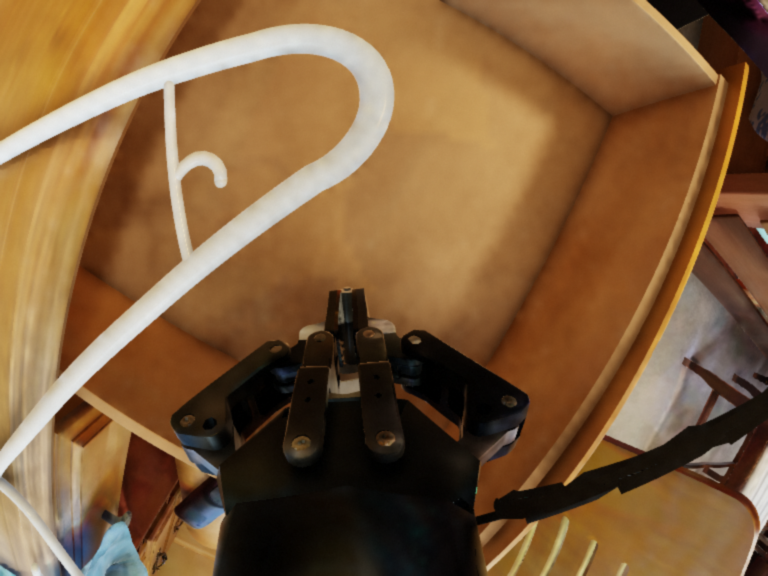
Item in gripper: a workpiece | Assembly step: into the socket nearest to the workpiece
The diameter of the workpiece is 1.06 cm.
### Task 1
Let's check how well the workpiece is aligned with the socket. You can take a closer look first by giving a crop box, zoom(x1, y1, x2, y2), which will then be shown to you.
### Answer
zoom(310, 290, 420, 400)
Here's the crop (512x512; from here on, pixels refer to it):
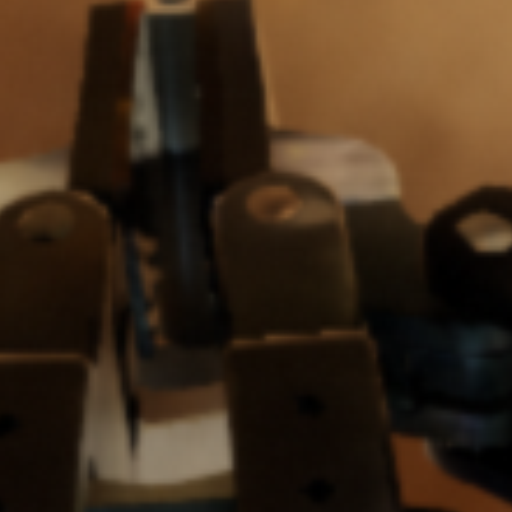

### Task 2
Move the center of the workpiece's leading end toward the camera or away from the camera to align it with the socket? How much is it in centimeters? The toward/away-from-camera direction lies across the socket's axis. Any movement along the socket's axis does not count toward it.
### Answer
Toward, 0.2 cm

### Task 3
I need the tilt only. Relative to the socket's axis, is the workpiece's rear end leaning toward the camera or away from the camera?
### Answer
Toward

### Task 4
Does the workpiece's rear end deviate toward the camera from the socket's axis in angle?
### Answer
Yes

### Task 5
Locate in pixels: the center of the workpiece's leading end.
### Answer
(202, 334)

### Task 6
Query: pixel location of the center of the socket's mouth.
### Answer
(182, 365)

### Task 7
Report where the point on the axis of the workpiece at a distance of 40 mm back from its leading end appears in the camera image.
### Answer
(175, 23)

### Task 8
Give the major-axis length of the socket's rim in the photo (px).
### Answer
126 px

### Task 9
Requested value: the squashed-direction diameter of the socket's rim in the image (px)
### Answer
47 px

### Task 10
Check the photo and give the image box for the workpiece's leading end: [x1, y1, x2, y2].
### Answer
[159, 315, 244, 354]

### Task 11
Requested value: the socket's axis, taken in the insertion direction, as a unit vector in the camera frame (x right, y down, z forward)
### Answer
[0.06, 0.98, 0.19]

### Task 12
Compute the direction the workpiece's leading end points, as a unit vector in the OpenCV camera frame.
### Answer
[0.05, 0.96, 0.29]

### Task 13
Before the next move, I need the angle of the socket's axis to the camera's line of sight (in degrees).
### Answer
68°

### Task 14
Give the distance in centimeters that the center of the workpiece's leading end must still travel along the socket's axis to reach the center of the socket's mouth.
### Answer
0.3 cm

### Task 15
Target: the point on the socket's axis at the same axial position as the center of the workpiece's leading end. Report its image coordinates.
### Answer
(180, 342)

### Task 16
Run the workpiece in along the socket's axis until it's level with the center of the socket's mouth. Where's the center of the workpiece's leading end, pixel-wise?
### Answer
(204, 356)
